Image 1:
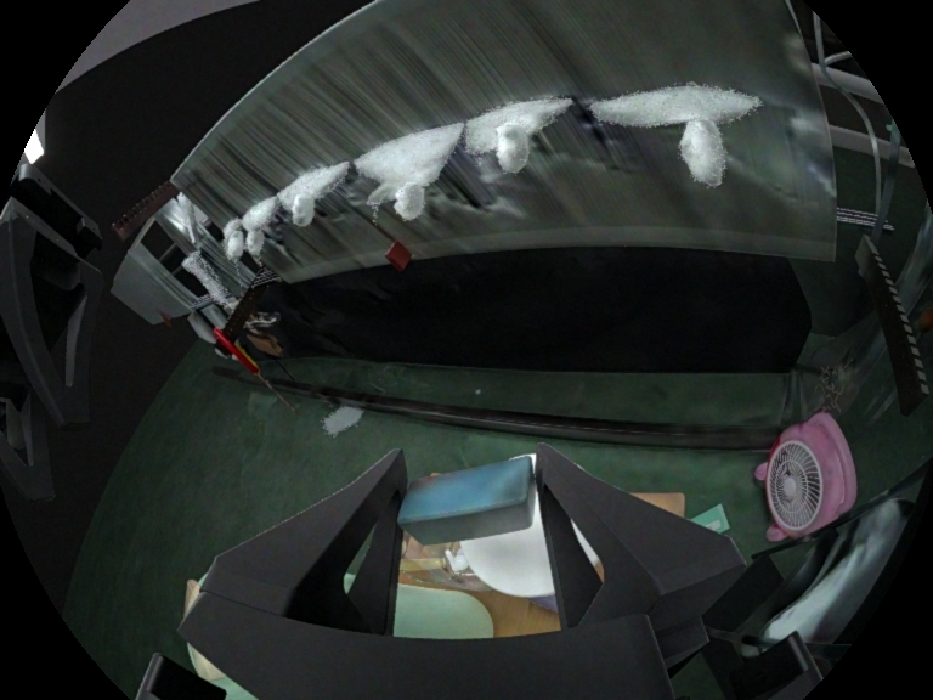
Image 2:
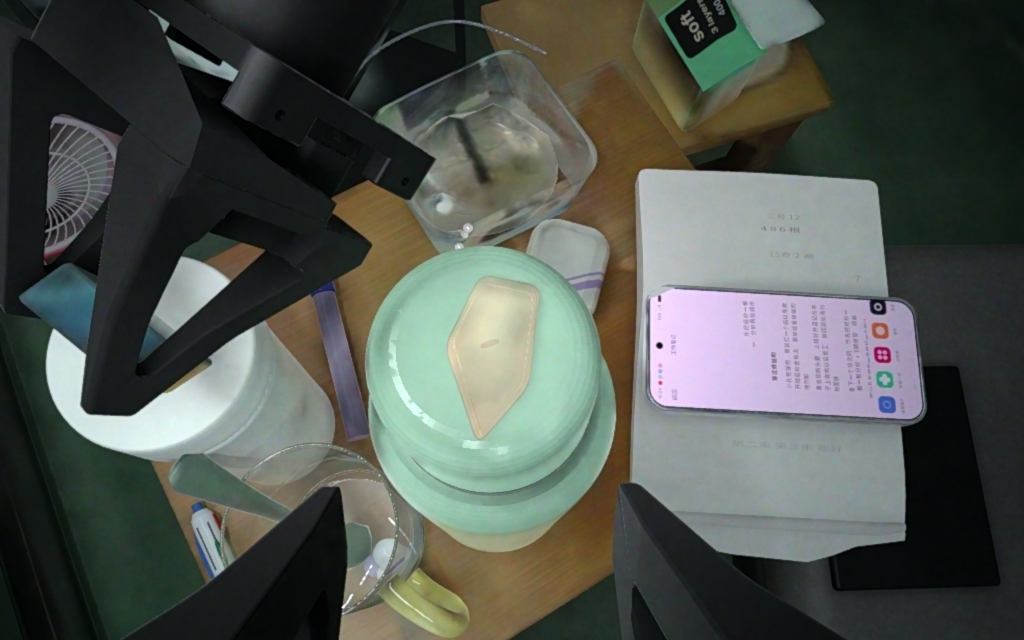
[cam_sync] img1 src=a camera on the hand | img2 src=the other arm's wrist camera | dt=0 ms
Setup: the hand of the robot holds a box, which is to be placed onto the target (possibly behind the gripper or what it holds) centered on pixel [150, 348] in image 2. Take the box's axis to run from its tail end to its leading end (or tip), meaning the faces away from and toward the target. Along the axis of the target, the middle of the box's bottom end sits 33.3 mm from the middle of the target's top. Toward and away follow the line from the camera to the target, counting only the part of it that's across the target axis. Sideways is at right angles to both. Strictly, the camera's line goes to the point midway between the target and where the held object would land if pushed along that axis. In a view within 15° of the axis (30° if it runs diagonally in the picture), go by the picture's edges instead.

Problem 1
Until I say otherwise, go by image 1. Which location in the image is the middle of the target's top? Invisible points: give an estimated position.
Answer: [530, 522]
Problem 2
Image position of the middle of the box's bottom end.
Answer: [479, 518]
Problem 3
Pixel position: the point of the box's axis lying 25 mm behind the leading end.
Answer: [464, 491]
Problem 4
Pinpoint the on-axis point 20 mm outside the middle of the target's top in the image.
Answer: [522, 512]
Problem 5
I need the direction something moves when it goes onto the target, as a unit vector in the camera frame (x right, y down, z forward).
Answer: [0.33, 0.64, 0.69]
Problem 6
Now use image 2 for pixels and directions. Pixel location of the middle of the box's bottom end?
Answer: [145, 342]
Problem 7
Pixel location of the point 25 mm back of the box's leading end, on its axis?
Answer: [91, 319]
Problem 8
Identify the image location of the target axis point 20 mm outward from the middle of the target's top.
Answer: [124, 333]
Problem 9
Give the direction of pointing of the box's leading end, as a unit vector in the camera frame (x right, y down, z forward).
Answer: [0.13, 0.27, 0.95]
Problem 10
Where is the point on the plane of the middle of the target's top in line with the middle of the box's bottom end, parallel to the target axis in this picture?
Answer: [185, 367]
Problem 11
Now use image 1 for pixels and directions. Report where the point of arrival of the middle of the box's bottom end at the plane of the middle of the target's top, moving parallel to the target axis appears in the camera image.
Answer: [501, 534]
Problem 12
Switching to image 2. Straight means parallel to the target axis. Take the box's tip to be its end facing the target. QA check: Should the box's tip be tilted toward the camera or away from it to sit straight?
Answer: The tip should be tilted 8° away from the camera.
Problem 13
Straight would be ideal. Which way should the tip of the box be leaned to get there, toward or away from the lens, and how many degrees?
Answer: Away from the lens, 8°
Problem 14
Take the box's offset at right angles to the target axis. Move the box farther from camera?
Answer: Yes
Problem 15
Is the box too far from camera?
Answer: No
